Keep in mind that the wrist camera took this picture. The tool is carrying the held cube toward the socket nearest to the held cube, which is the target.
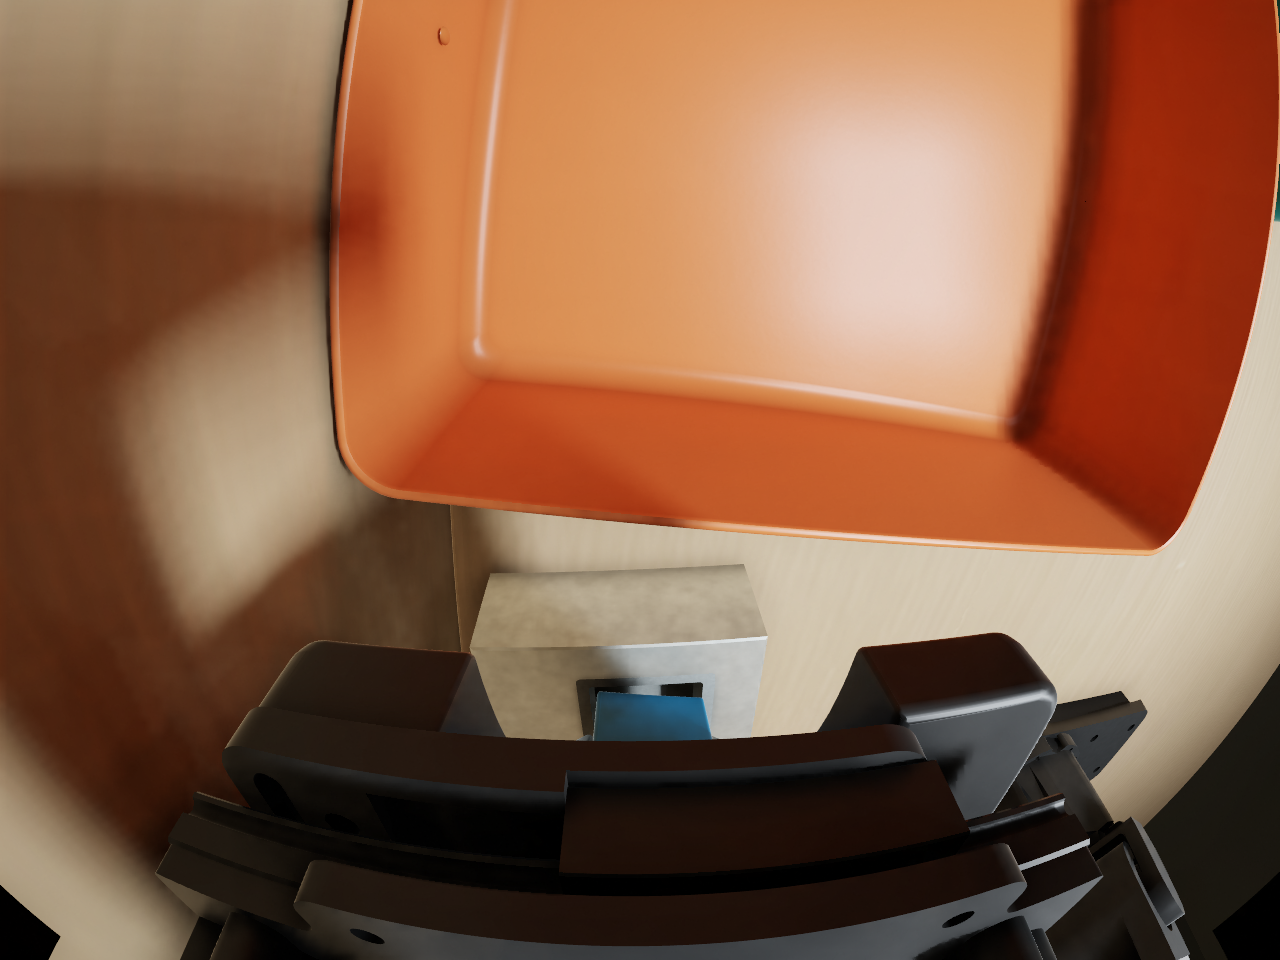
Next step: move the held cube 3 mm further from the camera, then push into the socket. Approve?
No. Tilt the held cube's back end 17 deg further from the camera, pivoting on its leading end. Turn it 7 deg anticlockwise, as seen from its back end. Then make that move, and push it straight in.
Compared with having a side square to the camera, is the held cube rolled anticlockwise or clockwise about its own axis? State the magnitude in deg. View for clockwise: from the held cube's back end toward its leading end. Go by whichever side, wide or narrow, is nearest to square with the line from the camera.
Clockwise, 8 deg
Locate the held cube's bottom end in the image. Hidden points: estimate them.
[645, 735]
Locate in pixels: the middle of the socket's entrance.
[646, 720]
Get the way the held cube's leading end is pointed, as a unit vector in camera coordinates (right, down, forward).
[-0.02, -0.17, 0.99]
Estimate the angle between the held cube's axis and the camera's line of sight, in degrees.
35 deg
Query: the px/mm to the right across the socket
3.3
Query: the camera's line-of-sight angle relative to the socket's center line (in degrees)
51 deg
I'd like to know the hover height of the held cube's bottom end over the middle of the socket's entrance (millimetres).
8 mm
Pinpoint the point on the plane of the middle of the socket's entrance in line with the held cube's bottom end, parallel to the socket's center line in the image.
[644, 714]
